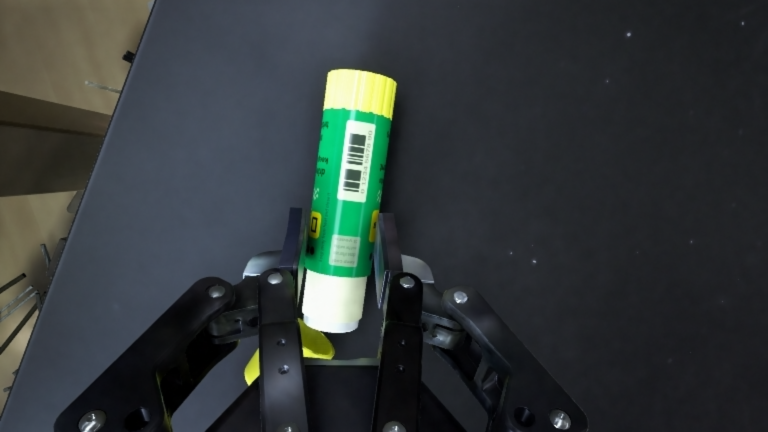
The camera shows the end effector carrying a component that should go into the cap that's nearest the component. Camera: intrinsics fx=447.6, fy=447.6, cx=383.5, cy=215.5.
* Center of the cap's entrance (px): [307, 335]
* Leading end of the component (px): [330, 323]
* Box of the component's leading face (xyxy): [303, 314, 357, 333]
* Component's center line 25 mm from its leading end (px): [337, 269]
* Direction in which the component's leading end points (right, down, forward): [-0.14, 0.99, 0.07]
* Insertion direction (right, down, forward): [-0.57, 0.82, 0.04]
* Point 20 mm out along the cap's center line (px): [331, 299]
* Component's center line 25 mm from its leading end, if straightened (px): [361, 278]
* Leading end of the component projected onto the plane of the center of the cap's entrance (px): [316, 344]

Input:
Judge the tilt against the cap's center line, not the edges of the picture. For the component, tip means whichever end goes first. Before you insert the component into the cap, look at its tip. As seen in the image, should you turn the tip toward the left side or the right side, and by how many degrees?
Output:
The left side, 26.6 degrees

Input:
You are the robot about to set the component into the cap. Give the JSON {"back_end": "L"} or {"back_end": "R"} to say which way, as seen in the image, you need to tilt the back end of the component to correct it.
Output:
{"back_end": "R"}

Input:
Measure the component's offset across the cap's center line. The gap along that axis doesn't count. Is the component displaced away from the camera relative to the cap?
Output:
No

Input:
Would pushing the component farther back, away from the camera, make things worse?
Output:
No

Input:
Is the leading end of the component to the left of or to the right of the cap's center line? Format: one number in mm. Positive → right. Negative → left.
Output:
6

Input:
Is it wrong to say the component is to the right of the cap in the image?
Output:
No

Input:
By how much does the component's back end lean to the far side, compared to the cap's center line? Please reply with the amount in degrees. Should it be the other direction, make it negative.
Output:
-3.4
